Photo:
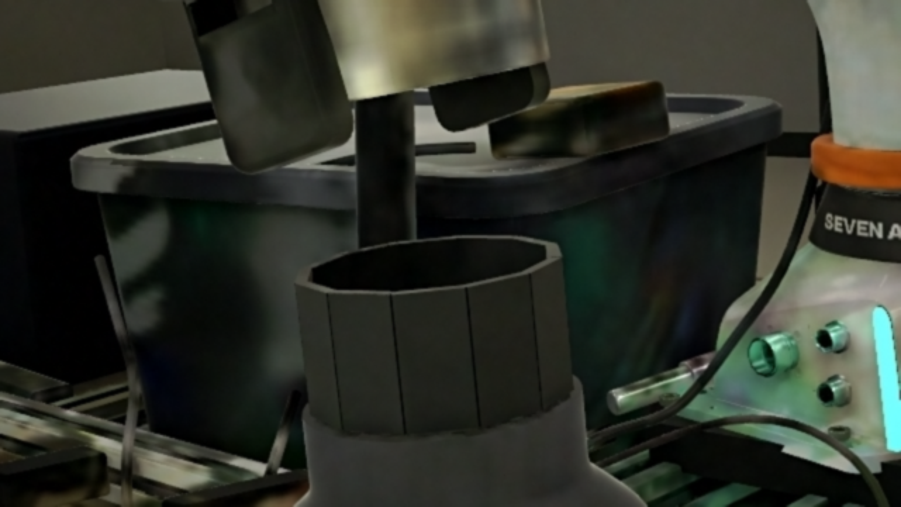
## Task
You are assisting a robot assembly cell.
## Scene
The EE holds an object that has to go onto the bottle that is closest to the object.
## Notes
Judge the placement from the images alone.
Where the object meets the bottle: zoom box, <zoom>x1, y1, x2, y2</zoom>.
<zoom>190, 0, 670, 480</zoom>
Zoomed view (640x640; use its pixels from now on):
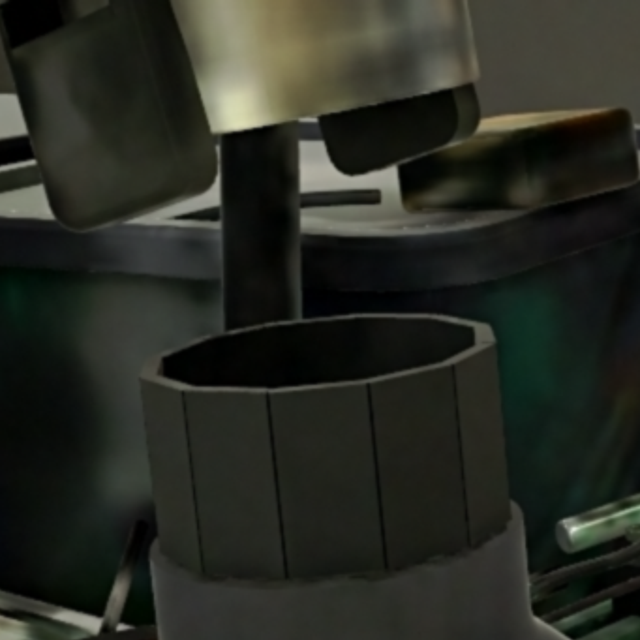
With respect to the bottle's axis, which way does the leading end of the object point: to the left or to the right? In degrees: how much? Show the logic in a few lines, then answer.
Leading end at (276, 118)
10 mm back along its center line: (260, 36)
If it were straight, that would be at (267, 35)
The difference has a component of 7.8 px to the left
At about 8.37 px/mm, that's 7.8 / 8.37 = 0.9 mm
Its upper end leans asin(0.9 / 10) = 5° that way, so its leading end points to the right
Final answer: Right, 5 degrees
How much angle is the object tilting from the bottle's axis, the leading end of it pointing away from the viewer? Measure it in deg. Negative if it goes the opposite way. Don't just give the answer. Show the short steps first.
If it were straight, the object would be seen about 85° from end-on
It's seen about 89° from end-on
Its upper end leans 89 - 85 = 4° away from the viewer, so its leading end points toward the viewer
Final answer: -4
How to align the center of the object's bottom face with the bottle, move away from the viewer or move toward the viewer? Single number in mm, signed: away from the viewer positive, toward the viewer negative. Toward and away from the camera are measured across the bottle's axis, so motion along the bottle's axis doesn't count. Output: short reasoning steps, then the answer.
Leading end at (276, 118), bottle at (317, 348)
Gap along the axis ≈ 28.1 mm
Pushed straight on, it lands at (298, 347)
Its miss has a component of 3.1 px away from the viewer
Scale that way ≈ 1.53 px/mm
Offset = 3.1 / 1.53 = 2.0 mm
Final answer: -2.0
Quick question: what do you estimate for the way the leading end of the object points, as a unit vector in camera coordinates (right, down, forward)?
[0.19, 0.98, 0.12]
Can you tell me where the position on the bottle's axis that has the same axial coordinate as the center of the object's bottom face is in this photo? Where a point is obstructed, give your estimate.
(295, 118)
